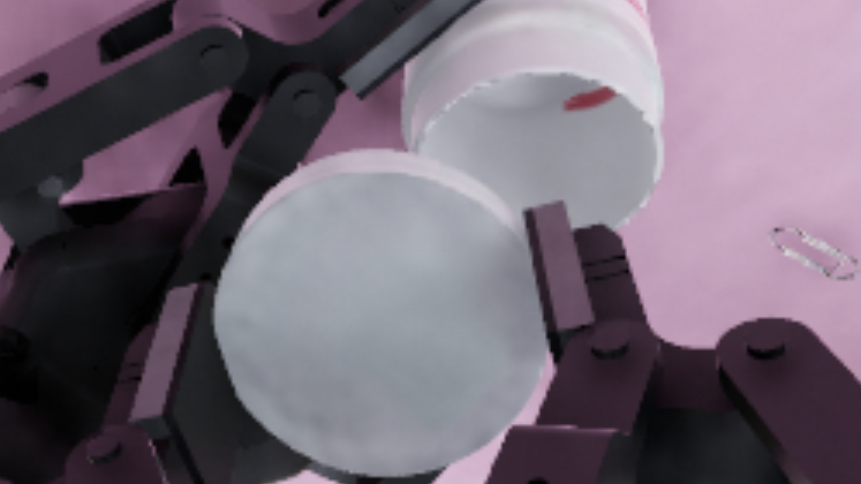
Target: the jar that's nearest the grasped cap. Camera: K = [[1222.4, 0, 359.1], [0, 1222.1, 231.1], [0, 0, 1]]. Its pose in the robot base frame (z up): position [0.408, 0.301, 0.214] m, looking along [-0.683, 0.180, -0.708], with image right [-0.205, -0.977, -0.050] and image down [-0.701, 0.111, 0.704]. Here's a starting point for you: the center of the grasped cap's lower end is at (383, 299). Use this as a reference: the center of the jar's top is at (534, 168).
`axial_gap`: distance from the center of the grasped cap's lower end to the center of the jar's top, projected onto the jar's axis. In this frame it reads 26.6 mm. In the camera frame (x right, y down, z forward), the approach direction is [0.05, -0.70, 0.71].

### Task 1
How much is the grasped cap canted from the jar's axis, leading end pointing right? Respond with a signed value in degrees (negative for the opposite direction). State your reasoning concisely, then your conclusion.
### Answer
Leading end at (383, 299)
10 mm back along its center line: (379, 324)
If it were straight, that would be at (381, 344)
The difference has a component of 0.8 px left
At about 6.07 px/mm, that's 0.8 / 6.07 = 0.1 mm
Its rear end leans asin(0.1 / 10) = 1° that way, so its leading end points right
=> +1
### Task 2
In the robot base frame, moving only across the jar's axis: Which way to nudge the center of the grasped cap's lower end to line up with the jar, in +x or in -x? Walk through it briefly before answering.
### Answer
Move right ≈ 26.7 mm, along [-0.14, -0.99, 0.00]
Move away from the camera ≈ -5.5 mm, along [-0.99, 0.14, 0.00]
x: 26.7 × -0.14 + -5.5 × -0.99 = 1.7 mm
=> +x
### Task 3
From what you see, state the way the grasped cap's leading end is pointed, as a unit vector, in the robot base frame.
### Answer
[-0.41, 0.04, -0.91]
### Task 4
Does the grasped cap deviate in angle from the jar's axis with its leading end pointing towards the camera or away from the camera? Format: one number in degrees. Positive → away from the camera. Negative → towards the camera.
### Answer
+24
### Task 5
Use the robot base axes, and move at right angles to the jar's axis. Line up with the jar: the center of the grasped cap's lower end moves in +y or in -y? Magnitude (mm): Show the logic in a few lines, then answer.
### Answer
Move right ≈ 26.7 mm, along [-0.14, -0.99, 0.00]
Move away from the camera ≈ -5.5 mm, along [-0.99, 0.14, 0.00]
y: 26.7 × -0.99 + -5.5 × 0.14 = -27.2 mm
=> -y, 27.2 mm
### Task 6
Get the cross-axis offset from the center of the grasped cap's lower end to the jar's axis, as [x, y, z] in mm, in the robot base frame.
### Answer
[1.8, -27.2, 0.0]
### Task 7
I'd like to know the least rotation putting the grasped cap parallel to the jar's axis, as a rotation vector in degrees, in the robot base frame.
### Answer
[-3, -24, 0]
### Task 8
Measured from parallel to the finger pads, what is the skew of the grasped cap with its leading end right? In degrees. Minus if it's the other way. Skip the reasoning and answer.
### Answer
+1
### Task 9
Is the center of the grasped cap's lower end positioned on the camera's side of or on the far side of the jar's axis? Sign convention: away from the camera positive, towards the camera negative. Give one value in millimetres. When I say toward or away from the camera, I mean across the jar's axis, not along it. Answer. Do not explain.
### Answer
+5.5
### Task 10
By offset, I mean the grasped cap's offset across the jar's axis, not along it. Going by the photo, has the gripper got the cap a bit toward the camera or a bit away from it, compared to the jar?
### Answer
A bit away from the camera, 5.5 mm.
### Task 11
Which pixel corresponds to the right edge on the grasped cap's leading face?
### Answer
(544, 299)
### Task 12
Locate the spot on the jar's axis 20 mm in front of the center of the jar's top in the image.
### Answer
(540, 247)
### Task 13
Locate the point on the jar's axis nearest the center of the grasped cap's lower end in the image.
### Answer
(542, 275)
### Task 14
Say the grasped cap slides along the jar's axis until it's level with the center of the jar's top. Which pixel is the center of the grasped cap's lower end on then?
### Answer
(388, 193)
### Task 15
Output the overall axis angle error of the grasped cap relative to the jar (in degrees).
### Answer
24 degrees
